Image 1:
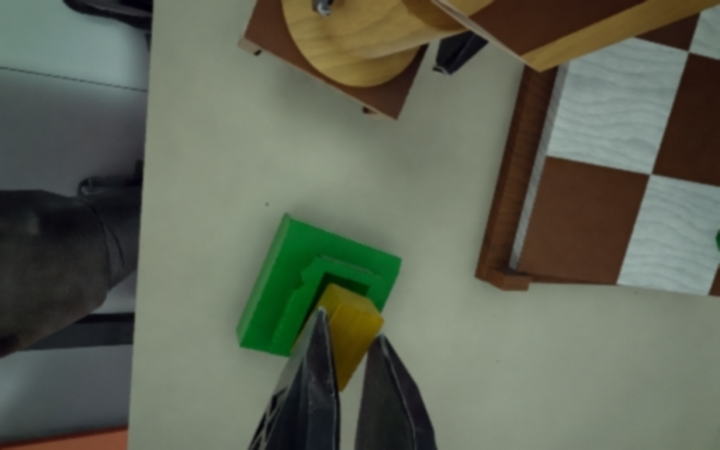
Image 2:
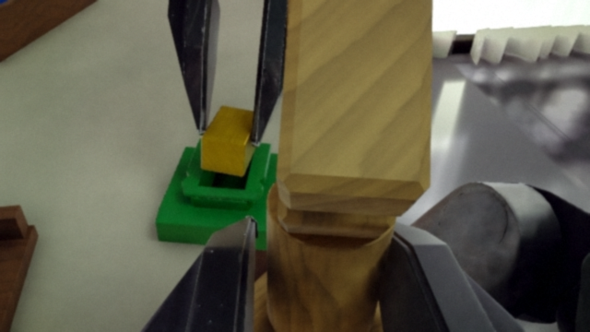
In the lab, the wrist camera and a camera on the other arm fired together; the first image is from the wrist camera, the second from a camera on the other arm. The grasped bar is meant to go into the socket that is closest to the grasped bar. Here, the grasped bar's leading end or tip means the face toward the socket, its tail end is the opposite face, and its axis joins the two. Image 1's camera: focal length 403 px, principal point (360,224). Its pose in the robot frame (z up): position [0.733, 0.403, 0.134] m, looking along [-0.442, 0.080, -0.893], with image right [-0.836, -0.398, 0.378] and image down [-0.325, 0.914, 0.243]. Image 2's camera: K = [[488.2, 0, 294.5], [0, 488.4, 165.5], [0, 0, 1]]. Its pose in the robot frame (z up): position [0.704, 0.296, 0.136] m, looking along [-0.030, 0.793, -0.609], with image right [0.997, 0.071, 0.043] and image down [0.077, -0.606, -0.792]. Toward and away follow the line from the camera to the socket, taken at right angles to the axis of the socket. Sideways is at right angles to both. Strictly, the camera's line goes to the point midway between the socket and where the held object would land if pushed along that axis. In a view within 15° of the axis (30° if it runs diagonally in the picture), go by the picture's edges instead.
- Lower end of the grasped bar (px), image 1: (330,325)
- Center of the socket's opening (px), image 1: (331,316)
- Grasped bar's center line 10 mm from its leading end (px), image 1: (338,342)
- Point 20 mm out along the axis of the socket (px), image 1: (353,348)
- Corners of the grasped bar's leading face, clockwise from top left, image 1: (329,281), (371,299), (332,365), (288,351)
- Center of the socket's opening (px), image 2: (228,165)
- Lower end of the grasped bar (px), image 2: (231,155)
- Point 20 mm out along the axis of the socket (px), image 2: (225,121)
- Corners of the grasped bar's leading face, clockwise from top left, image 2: (220,135), (258,142), (243,178), (200,170)
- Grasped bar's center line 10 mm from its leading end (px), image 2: (232,133)
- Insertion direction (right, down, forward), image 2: [-0.04, 0.79, 0.61]
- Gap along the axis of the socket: 3.8 mm
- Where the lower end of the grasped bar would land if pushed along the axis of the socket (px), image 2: (231,163)
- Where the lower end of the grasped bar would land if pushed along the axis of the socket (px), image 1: (327,319)
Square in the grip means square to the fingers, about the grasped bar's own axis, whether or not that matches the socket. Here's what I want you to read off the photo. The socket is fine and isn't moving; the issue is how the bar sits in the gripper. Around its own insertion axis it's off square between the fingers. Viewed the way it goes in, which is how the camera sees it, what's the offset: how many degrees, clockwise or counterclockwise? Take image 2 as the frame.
8 degrees clockwise
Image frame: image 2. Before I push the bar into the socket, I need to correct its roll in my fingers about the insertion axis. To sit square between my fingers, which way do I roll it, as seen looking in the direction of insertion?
Counterclockwise
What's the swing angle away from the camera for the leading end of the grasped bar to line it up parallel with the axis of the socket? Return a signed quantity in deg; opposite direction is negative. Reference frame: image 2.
3
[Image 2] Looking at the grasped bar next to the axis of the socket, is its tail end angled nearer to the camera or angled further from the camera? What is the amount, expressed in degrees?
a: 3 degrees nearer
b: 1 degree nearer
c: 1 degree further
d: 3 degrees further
d
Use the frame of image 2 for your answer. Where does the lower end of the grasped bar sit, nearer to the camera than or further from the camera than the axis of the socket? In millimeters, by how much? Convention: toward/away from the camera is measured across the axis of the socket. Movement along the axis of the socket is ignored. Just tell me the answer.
Further, 1.2 mm
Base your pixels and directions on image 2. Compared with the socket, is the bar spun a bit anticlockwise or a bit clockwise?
clockwise
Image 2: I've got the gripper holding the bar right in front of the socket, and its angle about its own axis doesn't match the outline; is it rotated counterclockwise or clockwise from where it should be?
It's rotated 5° clockwise from where it should be.
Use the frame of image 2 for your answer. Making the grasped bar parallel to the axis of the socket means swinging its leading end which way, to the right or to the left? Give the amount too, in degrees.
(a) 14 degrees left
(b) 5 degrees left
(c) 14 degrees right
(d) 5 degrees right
d
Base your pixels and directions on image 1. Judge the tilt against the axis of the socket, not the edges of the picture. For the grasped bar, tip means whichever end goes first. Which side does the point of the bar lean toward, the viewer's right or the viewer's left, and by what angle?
The viewer's right, 6°
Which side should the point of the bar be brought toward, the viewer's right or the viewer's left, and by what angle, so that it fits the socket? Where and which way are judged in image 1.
The viewer's left, 6°
